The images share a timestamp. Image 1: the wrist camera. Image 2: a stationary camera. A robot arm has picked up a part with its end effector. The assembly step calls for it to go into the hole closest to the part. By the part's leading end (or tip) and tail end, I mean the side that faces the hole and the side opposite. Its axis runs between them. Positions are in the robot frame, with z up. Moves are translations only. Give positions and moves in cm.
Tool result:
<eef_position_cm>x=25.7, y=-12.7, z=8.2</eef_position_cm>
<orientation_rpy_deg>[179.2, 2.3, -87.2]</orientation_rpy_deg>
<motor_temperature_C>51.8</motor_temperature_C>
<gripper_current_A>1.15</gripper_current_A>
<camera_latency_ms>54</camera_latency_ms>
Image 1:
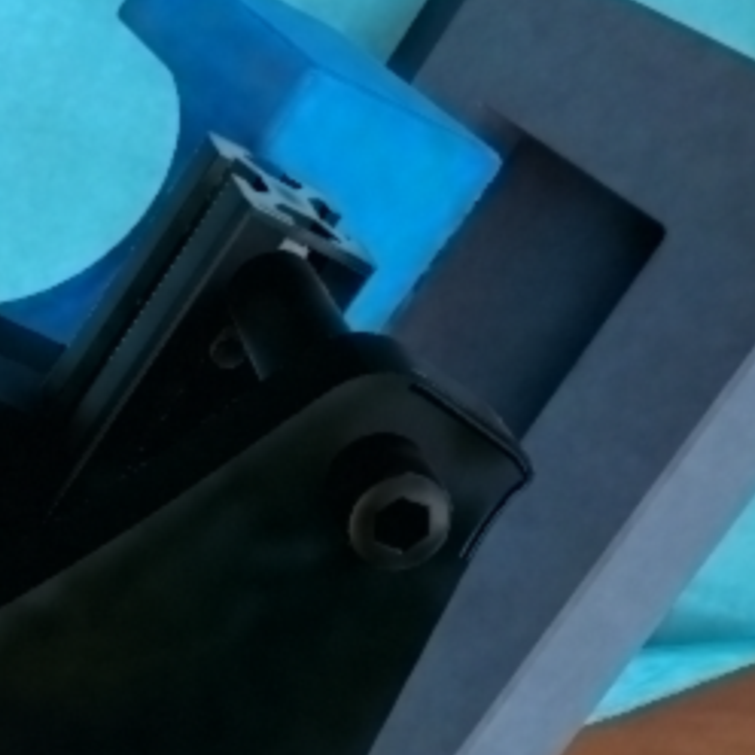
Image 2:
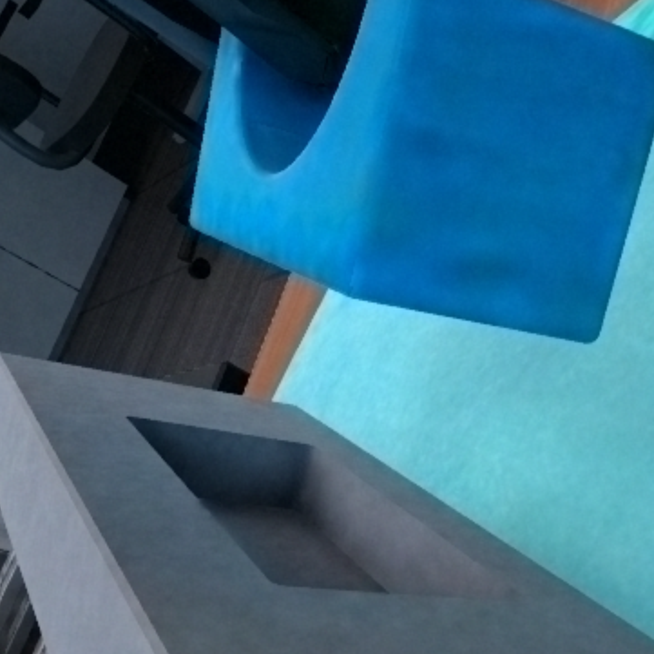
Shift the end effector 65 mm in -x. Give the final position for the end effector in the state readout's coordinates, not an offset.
x=19.2, y=-12.7, z=8.2
